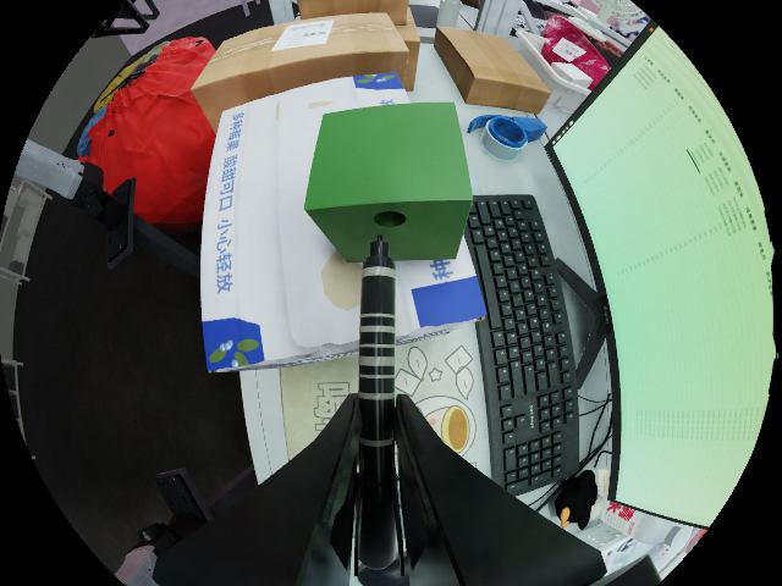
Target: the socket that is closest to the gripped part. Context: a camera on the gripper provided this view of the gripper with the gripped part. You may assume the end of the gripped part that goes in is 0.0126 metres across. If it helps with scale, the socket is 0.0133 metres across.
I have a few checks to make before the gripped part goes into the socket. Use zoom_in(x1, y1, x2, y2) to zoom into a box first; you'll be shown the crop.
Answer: zoom_in(270, 120, 480, 330)
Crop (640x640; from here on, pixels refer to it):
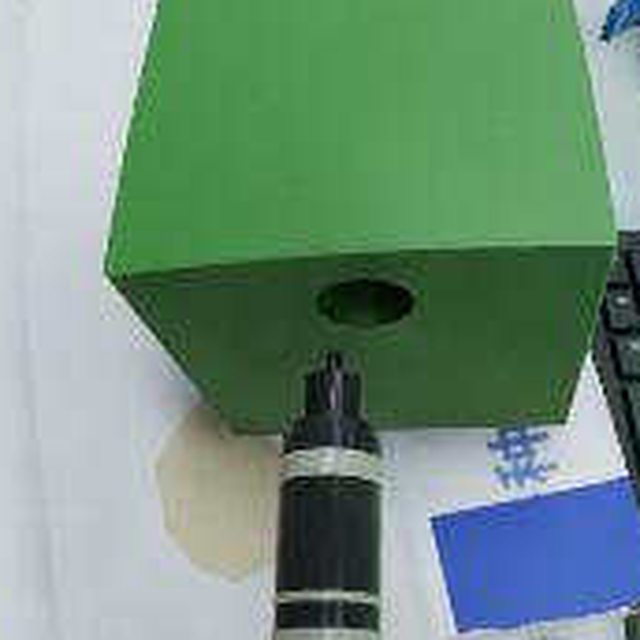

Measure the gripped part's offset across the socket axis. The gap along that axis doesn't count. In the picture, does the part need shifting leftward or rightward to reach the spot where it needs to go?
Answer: It needs shifting rightward.

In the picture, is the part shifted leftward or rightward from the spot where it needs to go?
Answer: It's shifted leftward.

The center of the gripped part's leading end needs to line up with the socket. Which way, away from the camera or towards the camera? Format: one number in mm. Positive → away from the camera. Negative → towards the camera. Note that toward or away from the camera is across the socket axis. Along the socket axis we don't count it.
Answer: 5.0

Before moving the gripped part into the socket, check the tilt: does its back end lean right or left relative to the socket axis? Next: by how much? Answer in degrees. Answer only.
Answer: 0°

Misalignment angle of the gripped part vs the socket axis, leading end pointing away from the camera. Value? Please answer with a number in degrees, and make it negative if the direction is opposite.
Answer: 0
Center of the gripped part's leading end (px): (334,350)
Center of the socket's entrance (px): (365,304)
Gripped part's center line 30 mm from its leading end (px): (328,589)
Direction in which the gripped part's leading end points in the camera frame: [0.01, -0.97, 0.23]
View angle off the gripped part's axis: 64°
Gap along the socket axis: 9.4 mm
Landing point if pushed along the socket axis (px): (336,285)
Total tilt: 0°
